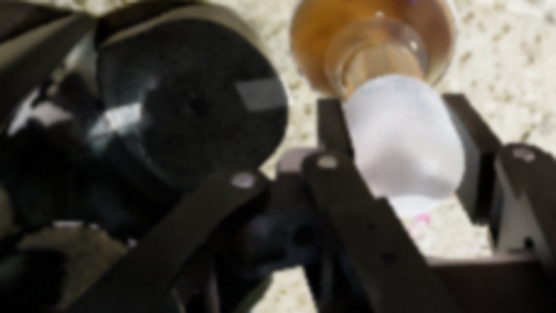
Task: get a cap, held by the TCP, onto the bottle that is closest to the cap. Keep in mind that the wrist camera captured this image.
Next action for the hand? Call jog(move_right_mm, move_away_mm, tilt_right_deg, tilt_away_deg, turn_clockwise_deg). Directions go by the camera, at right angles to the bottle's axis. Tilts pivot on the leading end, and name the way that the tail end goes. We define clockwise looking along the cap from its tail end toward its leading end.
jog(-0.2, -0.4, -2, 3, 0)
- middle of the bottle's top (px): (390, 110)
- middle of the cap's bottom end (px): (393, 123)
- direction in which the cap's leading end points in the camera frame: [0.04, -0.37, 0.93]
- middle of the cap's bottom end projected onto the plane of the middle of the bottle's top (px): (390, 111)
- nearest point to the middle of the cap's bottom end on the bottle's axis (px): (392, 122)
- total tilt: 3°
